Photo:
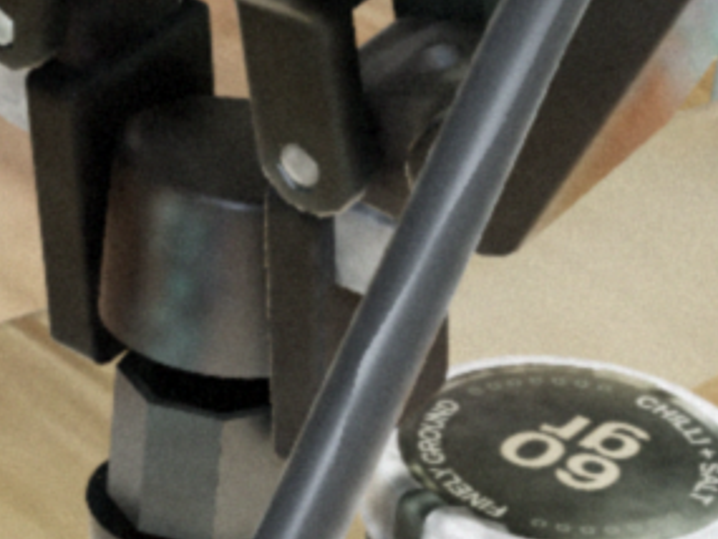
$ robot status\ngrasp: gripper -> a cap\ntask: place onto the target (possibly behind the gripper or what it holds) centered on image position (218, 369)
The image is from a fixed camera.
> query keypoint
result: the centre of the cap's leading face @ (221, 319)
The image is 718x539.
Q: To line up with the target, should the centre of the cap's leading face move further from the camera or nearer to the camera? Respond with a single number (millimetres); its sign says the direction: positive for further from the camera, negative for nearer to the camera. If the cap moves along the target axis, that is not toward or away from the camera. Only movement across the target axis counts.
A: +0.6
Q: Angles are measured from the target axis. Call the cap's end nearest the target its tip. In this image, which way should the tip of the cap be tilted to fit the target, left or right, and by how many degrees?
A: Right, 2.9 degrees
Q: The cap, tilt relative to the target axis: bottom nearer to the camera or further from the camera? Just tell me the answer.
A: Nearer
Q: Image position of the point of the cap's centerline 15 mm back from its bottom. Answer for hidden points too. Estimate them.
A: (240, 191)
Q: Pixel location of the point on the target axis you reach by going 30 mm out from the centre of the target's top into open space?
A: (240, 117)
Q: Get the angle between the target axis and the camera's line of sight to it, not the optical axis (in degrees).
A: 60.2
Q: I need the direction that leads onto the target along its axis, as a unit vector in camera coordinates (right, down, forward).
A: [-0.13, 0.87, 0.47]
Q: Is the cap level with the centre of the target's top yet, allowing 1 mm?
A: No
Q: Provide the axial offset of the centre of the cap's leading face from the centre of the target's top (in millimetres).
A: 6.5
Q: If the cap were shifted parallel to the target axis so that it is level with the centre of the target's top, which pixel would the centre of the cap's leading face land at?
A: (217, 372)
